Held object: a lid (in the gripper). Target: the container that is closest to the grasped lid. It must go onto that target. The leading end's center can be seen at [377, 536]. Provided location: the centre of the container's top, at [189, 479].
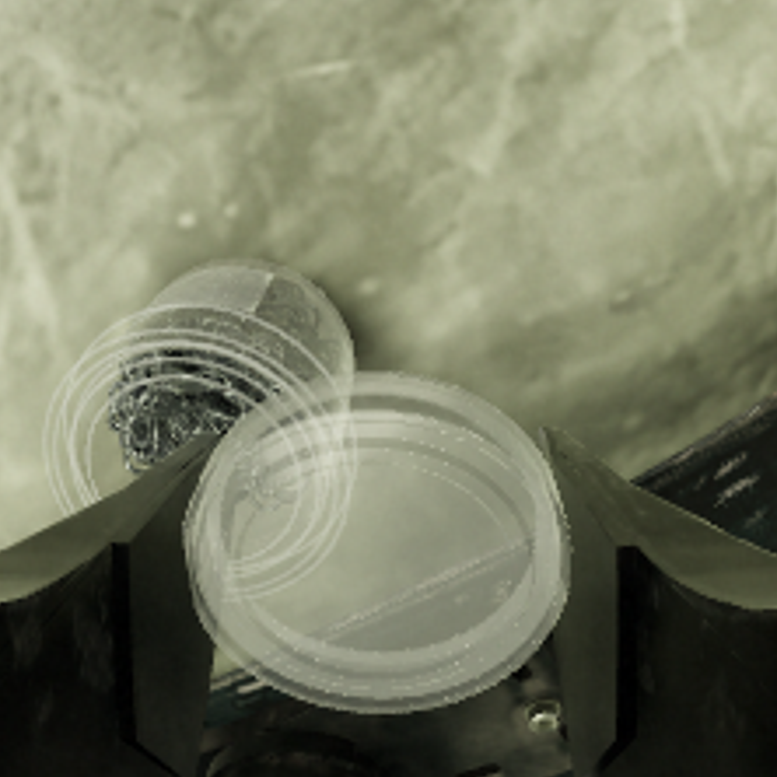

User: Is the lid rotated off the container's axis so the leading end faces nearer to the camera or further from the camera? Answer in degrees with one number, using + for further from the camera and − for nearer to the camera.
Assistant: 0.5
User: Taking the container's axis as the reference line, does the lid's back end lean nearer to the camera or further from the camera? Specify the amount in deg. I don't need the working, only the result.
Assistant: 0.5° nearer
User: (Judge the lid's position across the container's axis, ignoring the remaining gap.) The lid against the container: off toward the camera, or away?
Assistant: toward the camera
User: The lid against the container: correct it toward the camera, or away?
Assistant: away
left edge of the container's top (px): [66, 441]
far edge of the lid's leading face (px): [331, 660]
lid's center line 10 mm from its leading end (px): [374, 575]
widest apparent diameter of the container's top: 263 px
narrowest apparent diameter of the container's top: 212 px
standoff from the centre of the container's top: 16.7 mm
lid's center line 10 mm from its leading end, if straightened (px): [374, 575]
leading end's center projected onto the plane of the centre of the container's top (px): [382, 481]
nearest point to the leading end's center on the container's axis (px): [165, 532]
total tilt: 0.7°
